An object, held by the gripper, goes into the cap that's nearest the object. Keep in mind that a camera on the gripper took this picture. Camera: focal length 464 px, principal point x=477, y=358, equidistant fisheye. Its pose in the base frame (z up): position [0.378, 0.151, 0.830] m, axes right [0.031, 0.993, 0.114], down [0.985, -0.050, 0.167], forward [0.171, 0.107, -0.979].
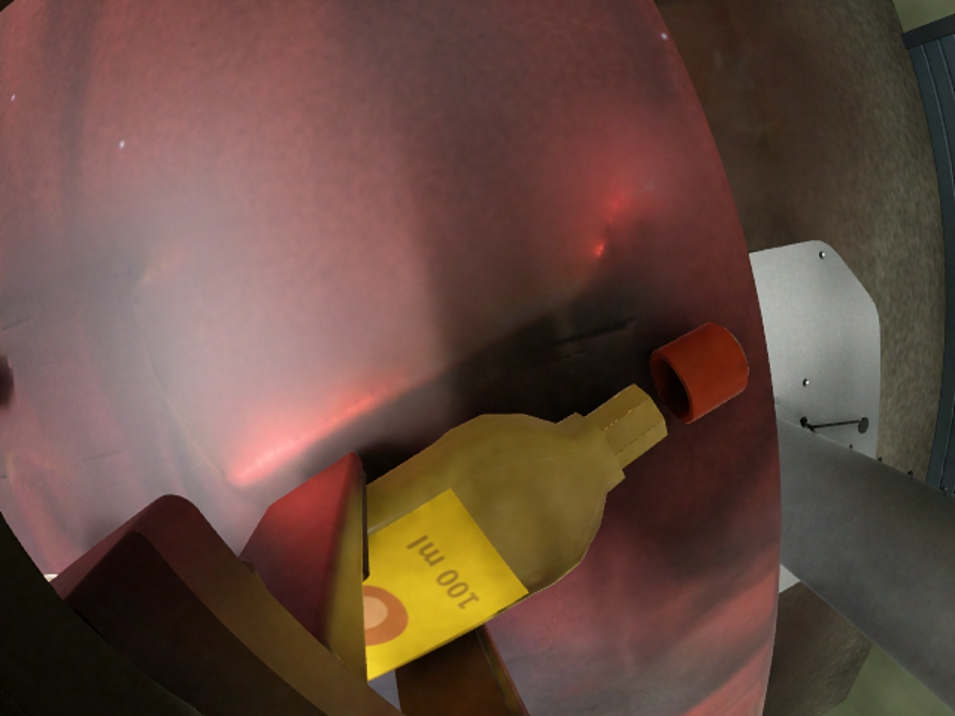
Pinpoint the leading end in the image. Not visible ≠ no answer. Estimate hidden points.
x=647, y=410

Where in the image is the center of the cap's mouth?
x=669, y=388

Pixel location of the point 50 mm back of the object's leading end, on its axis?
x=472, y=528

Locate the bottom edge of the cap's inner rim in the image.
x=685, y=419

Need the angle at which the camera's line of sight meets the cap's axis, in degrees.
68°

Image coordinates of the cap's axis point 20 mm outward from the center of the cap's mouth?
x=601, y=424

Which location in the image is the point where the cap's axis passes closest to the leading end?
x=641, y=404

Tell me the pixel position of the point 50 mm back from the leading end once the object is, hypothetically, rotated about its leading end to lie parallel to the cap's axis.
x=459, y=503

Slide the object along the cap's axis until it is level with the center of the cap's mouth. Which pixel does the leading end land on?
x=676, y=394

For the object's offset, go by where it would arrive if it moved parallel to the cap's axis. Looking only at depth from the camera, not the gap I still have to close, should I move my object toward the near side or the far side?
Toward the far side.

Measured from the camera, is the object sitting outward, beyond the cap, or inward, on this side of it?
Inward

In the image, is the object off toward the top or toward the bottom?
Bottom

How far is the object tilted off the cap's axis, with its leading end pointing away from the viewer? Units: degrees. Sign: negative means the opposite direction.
1

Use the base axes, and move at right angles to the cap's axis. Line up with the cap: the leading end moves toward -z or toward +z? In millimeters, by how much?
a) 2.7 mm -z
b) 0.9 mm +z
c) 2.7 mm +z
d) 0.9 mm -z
a

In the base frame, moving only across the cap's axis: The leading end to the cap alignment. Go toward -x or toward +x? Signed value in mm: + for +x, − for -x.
-0.9

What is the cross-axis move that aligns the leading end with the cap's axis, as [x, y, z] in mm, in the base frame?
[-0.9, -0.4, -2.7]

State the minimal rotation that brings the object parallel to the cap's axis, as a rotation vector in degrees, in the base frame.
[4, 2, -7]

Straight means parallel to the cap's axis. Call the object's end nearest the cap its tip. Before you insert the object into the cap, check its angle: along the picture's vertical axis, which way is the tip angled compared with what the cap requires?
Up

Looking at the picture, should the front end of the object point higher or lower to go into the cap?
lower

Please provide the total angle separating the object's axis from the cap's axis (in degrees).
8°
